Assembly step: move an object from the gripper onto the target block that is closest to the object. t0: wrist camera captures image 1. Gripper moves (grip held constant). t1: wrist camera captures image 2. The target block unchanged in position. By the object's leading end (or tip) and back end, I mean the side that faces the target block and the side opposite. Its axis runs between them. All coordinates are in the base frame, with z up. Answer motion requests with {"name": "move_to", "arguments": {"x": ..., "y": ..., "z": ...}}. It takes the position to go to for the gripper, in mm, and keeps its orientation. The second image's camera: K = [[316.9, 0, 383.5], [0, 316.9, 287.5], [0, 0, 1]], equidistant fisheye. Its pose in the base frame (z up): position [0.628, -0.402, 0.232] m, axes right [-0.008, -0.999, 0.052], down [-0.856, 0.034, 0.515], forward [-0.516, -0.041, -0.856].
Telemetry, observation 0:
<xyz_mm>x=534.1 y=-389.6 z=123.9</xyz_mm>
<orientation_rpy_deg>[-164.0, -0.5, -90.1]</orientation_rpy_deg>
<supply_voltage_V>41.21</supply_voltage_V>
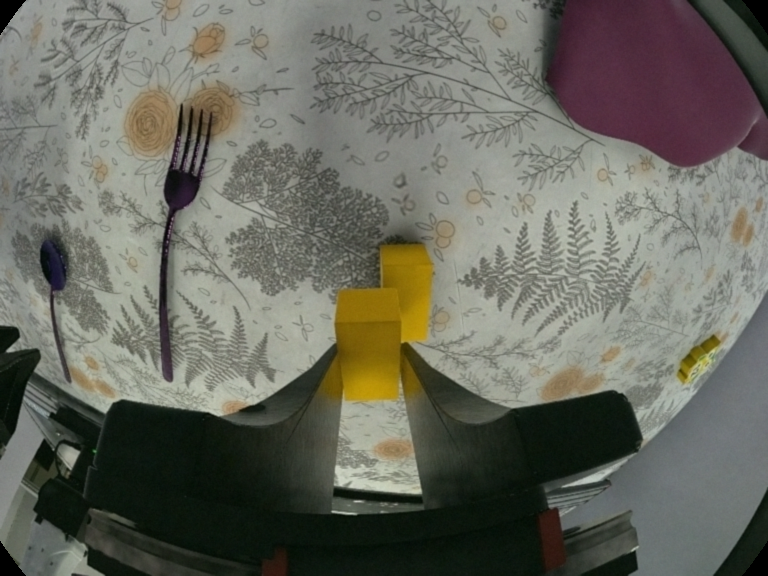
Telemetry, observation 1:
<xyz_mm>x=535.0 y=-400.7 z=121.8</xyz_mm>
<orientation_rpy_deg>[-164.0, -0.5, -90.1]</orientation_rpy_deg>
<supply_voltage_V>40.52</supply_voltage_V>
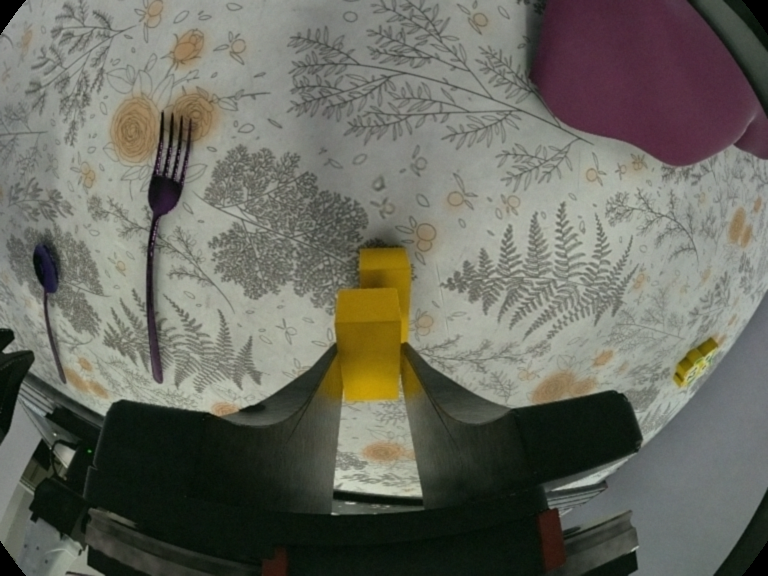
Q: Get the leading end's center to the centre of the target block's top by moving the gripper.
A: {"name": "move_to", "arguments": {"x": 538.5, "y": -409.5, "z": 110.6}}

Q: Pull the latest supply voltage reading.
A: 40.52 V

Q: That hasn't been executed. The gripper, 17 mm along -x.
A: {"name": "move_to", "arguments": {"x": 518.0, "y": -400.7, "z": 121.8}}
